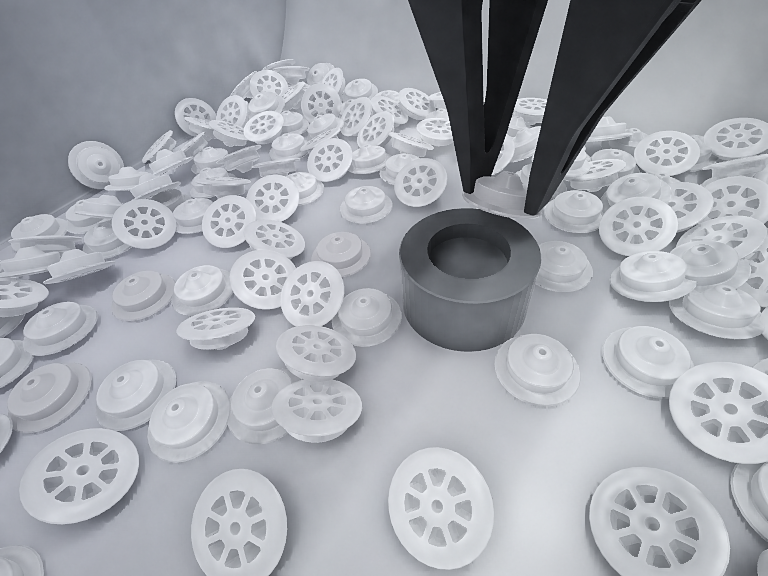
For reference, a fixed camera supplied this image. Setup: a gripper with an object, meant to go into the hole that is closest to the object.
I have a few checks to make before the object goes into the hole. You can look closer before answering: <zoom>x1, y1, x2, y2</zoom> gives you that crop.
<zoom>400, 130, 620, 350</zoom>
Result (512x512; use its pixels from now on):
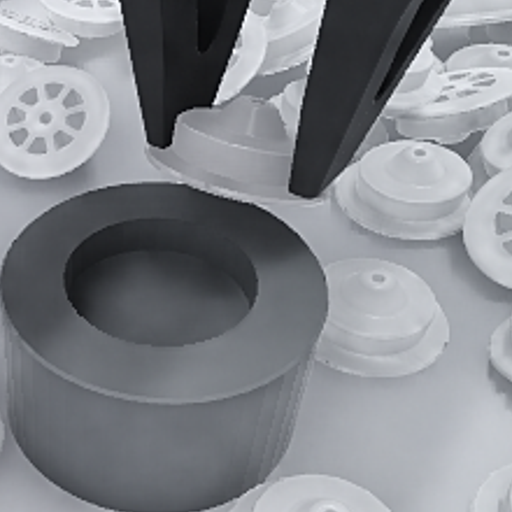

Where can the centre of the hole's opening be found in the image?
x=159, y=277

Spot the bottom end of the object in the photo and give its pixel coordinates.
x=233, y=176

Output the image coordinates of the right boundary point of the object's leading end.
x=328, y=198

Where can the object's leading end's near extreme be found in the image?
x=238, y=206

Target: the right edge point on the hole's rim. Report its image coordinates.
x=258, y=288

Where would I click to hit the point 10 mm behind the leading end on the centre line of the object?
x=254, y=112

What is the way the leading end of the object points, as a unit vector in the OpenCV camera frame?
[-0.16, 0.85, 0.50]

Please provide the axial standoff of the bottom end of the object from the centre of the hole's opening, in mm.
11

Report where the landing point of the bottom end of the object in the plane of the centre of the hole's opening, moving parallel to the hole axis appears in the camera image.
x=224, y=232

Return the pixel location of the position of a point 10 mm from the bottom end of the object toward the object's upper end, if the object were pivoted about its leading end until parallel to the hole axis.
x=243, y=119

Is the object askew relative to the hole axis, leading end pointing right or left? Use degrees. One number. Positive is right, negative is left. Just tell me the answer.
-8.9

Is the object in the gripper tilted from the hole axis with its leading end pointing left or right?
left

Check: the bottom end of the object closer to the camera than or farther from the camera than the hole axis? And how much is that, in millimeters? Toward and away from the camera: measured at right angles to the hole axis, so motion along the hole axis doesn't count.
13 mm farther

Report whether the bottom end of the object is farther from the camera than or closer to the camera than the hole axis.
farther

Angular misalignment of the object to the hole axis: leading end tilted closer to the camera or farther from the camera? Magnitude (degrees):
20.0° closer
